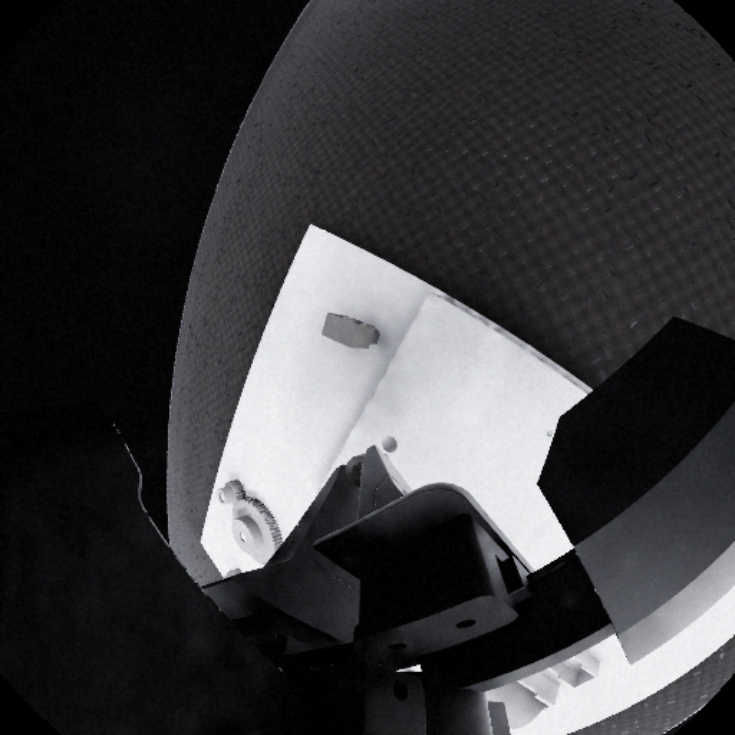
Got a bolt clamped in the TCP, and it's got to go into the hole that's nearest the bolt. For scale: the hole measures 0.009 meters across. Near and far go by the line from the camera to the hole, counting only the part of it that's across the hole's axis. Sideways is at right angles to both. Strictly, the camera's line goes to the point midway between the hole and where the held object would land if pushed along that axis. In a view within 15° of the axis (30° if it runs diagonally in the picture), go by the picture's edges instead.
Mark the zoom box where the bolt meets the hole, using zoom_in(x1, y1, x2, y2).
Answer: zoom_in(330, 380, 480, 530)
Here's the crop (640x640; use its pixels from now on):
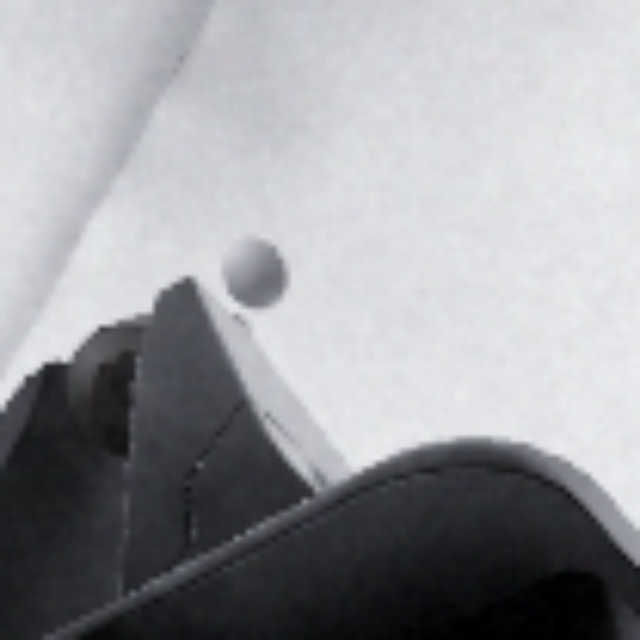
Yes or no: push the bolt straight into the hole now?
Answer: No. Swing the bolt's back end 16 degrees further from the camera, pivoting on its leading end. Shift the bolt 6 mm toward the top of the picture and 2 mm further from the camera. Then push it straight in.
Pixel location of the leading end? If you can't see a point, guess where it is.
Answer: (223, 346)
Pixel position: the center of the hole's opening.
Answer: (253, 273)
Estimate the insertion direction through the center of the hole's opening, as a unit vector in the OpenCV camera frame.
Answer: [0.57, -0.02, 0.82]
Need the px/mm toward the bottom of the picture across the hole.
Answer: 8.4
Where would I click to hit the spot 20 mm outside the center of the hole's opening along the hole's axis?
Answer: (157, 312)
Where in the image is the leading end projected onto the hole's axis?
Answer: (186, 301)
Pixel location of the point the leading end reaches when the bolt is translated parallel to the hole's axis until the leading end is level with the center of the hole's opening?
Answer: (289, 314)
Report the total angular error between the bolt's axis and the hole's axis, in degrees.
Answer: 16 degrees
